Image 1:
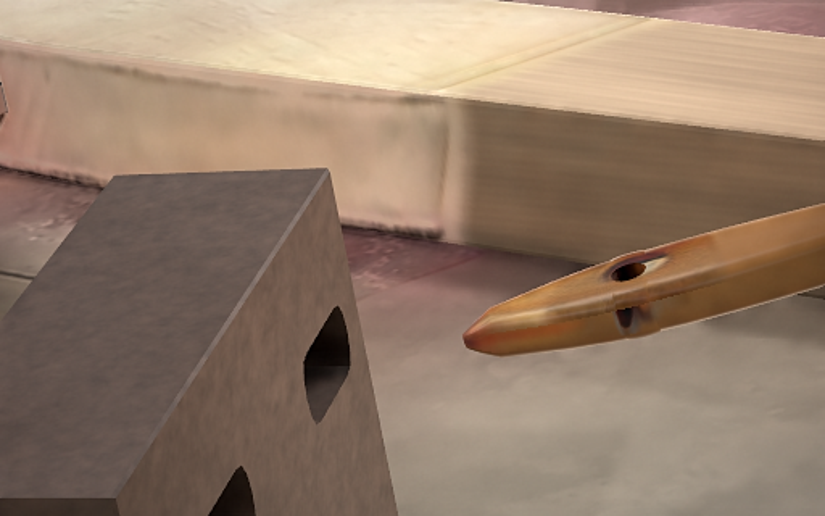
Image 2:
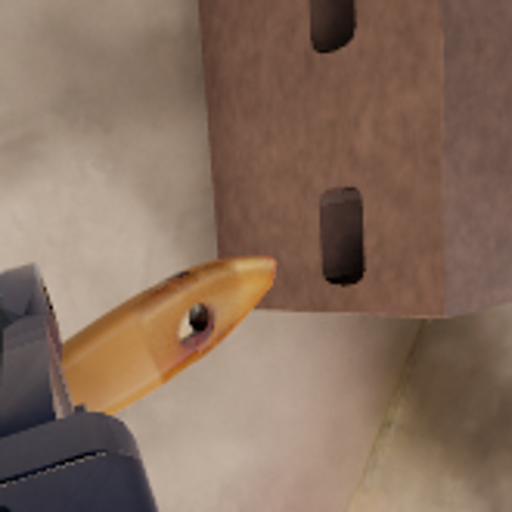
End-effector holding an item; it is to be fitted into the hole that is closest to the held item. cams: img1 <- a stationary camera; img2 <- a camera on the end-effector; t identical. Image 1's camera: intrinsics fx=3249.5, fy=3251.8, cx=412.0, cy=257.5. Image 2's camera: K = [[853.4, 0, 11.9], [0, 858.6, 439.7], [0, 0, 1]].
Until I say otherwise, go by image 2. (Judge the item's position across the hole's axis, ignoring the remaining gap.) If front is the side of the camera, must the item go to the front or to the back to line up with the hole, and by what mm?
To the back, 2.5 mm.
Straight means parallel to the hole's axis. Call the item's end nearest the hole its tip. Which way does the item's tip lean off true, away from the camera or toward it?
Away
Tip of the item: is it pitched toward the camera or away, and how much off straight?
Away, 7°
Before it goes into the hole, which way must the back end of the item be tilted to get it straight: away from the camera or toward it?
The back end must be tilted 7° away from the camera.
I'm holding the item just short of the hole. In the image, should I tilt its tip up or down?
Down
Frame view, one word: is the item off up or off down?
down
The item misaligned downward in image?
Yes
